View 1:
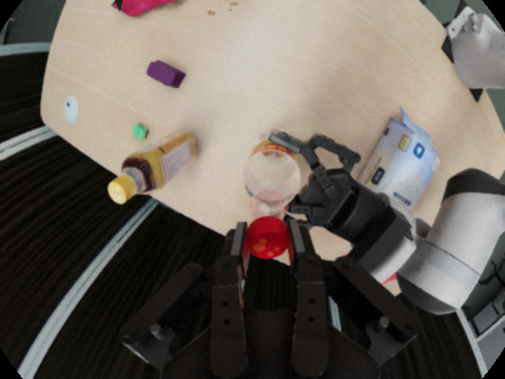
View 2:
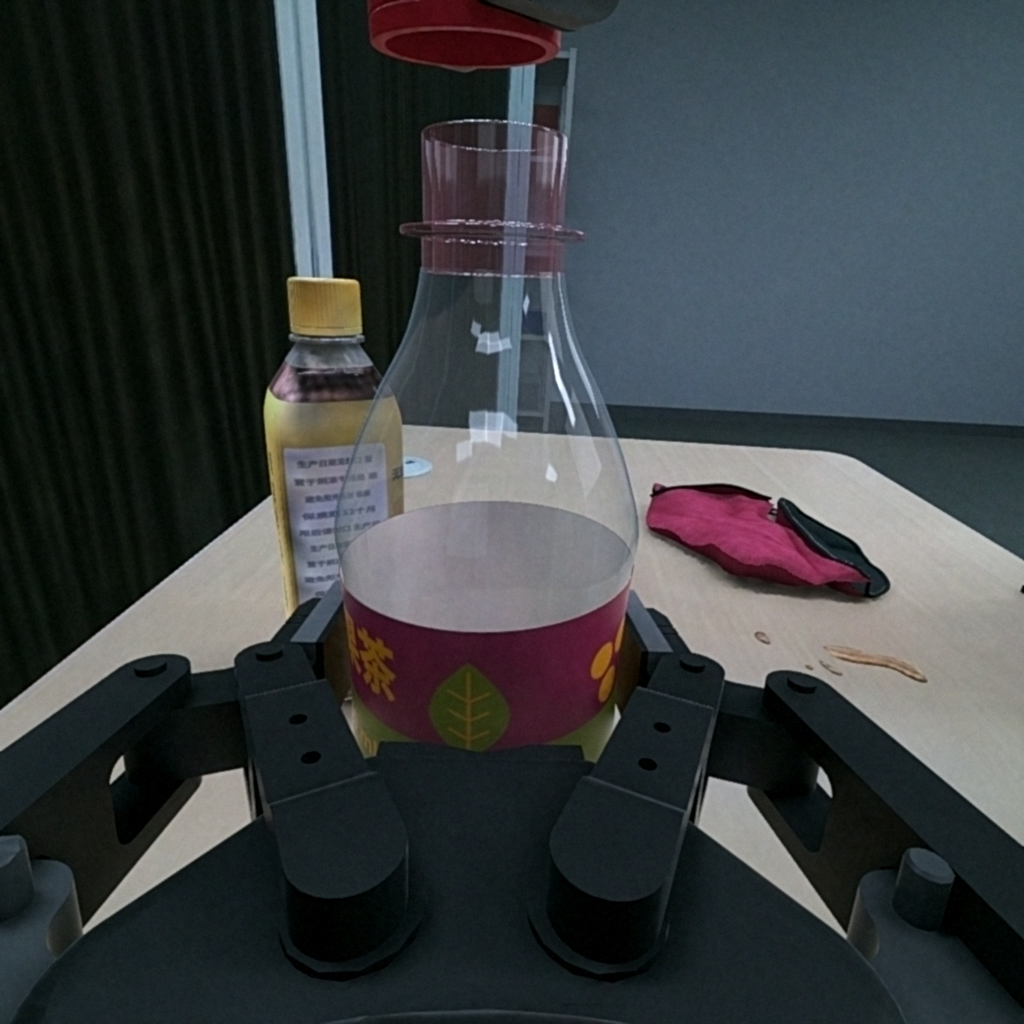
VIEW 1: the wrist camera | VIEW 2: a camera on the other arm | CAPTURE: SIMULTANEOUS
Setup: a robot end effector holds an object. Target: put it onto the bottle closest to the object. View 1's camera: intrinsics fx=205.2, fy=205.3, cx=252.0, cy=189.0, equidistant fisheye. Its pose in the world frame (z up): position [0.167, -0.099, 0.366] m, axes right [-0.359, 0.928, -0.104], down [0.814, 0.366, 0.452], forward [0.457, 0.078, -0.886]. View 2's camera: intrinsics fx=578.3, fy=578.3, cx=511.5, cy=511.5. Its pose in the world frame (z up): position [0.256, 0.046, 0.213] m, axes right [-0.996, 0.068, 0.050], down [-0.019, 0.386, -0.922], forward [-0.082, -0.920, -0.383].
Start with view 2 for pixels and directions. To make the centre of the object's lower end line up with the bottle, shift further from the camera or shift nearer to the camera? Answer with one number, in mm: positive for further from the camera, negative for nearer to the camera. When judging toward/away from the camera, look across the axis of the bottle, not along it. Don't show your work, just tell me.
2
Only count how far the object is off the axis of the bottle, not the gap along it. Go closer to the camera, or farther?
Farther.
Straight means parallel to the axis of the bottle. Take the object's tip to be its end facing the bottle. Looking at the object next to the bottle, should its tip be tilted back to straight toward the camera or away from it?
Its tip should be tilted back toward the camera.
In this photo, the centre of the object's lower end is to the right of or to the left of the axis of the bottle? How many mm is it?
left, 5 mm
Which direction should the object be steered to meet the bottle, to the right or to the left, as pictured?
It should be steered to the right.
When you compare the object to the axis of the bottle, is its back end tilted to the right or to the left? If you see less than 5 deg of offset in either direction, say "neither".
neither
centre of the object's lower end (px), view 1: (267, 231)
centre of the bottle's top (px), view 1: (267, 217)
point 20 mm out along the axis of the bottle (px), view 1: (266, 233)
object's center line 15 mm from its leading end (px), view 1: (268, 245)
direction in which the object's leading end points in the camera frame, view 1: [0.02, -0.51, 0.86]
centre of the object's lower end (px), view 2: (466, 50)
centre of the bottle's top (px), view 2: (495, 136)
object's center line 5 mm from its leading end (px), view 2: (465, 9)
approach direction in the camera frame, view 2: [-0.05, 0.92, 0.38]
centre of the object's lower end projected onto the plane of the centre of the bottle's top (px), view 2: (465, 131)
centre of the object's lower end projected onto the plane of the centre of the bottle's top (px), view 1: (267, 222)
